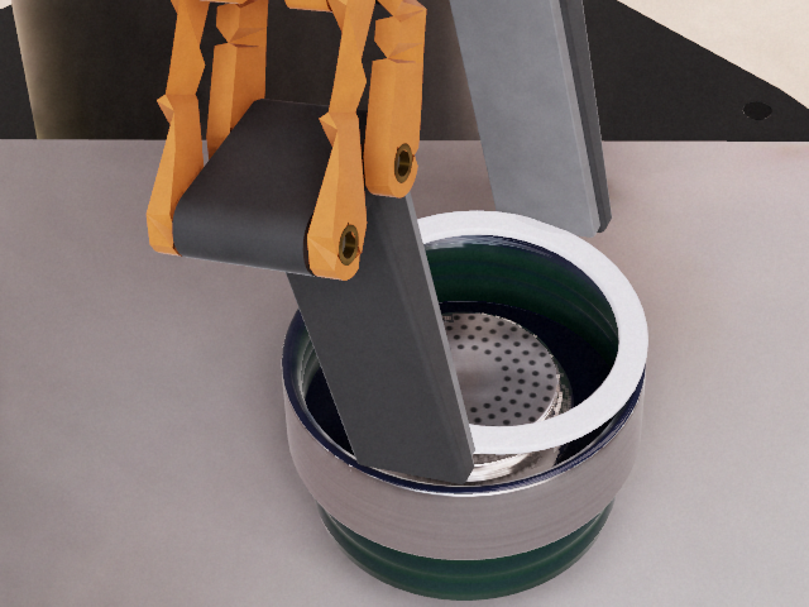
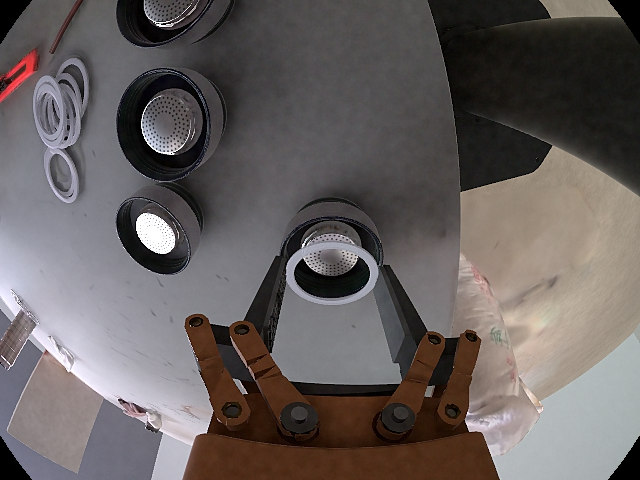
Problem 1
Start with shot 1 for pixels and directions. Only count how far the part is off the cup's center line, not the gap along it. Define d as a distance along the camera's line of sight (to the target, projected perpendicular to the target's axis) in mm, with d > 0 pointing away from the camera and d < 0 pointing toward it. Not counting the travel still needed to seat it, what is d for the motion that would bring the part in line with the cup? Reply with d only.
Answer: 1.1

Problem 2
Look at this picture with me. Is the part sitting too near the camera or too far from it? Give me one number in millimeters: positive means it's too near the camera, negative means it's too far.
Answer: +1.1 mm

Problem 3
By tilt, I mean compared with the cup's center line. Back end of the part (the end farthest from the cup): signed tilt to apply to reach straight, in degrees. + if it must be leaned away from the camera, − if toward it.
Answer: 3°

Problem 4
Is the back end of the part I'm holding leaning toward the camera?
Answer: Yes.

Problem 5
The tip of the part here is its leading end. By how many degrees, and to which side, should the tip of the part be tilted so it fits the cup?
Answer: 5° to the right

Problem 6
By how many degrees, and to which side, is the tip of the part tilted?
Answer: 5° to the left

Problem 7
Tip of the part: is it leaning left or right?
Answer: Left.

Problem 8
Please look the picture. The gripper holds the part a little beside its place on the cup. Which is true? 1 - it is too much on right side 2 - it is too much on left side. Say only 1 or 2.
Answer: 1

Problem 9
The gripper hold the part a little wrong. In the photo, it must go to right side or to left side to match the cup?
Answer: Left side

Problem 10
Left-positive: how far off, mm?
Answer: -4.6 mm
